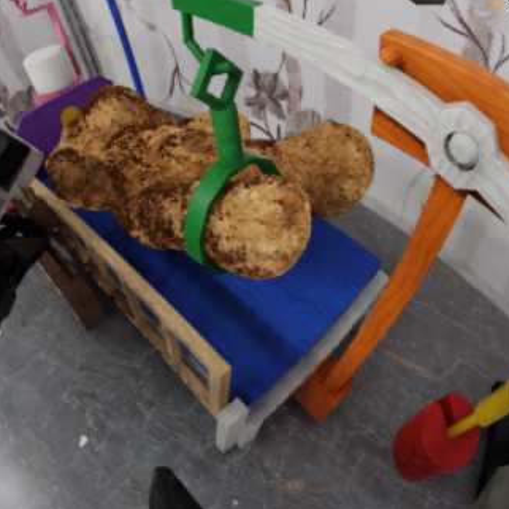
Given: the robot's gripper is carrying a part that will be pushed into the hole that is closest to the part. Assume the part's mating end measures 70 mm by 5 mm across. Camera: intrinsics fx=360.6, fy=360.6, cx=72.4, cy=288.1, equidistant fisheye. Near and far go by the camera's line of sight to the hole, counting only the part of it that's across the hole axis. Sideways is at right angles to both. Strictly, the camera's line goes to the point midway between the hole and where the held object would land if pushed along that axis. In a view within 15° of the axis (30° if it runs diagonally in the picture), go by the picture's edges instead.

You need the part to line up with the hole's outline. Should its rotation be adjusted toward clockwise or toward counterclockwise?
It should be adjusted toward clockwise.

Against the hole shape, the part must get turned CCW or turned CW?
CW

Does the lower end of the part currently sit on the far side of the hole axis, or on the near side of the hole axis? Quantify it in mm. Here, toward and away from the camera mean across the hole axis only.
Can't tell exactly from this view: probably between 10.0 mm to the near side and 2.0 mm to the far side. A closer look or another angle would help.

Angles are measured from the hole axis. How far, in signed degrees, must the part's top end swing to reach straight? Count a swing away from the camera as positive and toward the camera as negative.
+29°

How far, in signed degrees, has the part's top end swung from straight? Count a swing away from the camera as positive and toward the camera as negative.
-29°

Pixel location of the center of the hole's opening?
[59, 260]

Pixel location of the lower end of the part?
[55, 245]

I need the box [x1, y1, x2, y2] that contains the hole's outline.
[43, 243, 76, 279]

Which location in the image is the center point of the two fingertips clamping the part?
[32, 233]

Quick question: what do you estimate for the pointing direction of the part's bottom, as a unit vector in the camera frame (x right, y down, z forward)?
[0.15, 0.16, 0.98]

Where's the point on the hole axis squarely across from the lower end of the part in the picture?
[50, 245]

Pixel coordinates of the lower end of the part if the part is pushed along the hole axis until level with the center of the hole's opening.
[64, 260]
